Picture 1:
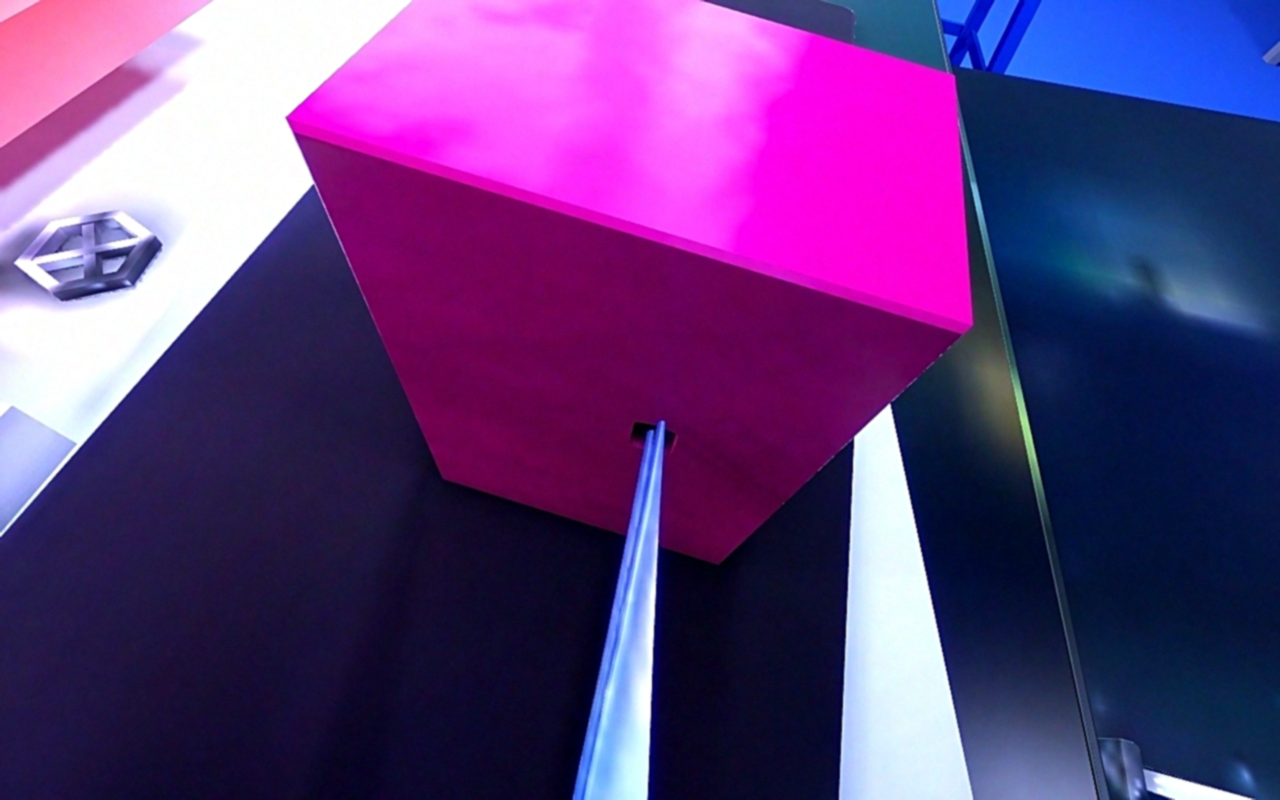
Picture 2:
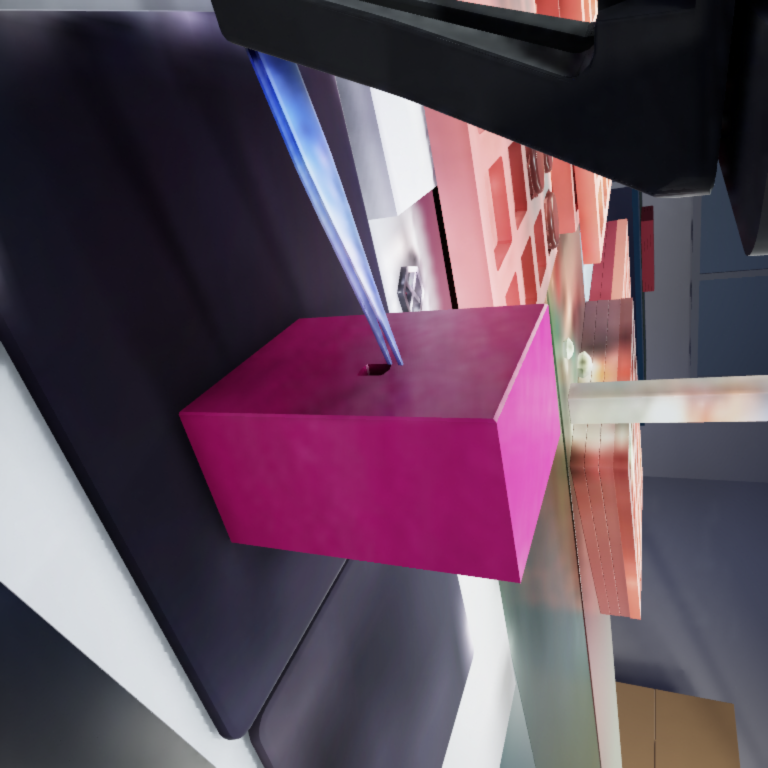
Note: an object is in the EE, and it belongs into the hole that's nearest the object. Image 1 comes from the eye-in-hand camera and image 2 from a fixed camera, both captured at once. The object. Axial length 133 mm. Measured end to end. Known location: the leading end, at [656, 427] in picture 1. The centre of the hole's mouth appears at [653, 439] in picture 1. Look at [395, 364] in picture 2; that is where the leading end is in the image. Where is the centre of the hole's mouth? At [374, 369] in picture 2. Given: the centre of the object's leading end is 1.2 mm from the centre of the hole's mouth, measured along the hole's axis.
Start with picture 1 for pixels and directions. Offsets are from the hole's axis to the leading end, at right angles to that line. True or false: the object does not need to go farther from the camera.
False
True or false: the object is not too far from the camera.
True
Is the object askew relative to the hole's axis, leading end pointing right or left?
Left
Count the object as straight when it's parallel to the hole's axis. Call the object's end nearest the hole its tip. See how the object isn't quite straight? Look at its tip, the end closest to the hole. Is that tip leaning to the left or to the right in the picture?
Left
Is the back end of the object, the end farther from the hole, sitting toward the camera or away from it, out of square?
Away from it
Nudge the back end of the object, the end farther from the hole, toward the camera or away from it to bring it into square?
Toward the camera
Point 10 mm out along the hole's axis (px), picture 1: [633, 507]
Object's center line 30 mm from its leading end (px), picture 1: [622, 699]
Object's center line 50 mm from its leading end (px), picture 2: [310, 149]
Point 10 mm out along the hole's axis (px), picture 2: [365, 330]
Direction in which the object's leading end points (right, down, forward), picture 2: [0.33, 0.80, 0.50]
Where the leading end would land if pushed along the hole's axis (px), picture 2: [396, 368]
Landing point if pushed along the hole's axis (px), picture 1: [658, 419]
